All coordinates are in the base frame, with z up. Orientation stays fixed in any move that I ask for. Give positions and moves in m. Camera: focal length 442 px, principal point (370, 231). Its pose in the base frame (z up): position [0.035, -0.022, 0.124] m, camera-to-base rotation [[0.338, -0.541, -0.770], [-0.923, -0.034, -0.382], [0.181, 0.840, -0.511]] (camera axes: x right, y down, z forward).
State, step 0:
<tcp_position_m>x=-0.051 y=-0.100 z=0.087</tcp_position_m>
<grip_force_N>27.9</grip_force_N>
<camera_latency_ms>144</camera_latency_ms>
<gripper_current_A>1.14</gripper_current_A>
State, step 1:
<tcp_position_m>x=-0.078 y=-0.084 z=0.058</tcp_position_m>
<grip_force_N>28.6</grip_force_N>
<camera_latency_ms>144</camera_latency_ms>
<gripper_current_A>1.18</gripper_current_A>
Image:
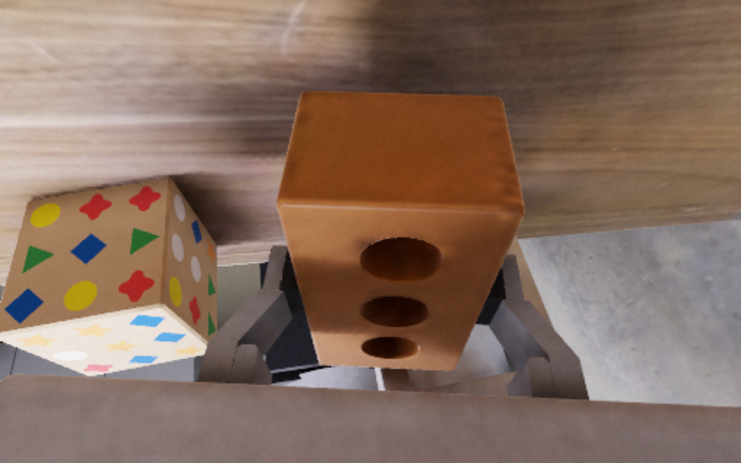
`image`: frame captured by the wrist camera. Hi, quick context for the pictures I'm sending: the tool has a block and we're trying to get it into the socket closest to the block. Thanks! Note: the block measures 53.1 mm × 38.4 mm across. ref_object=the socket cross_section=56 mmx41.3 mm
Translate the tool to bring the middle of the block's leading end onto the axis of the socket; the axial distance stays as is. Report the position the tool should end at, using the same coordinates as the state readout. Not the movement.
x=-0.066 y=-0.115 z=0.063
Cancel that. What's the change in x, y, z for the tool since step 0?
x=-0.027 y=0.016 z=-0.029
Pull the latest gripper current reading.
1.18 A
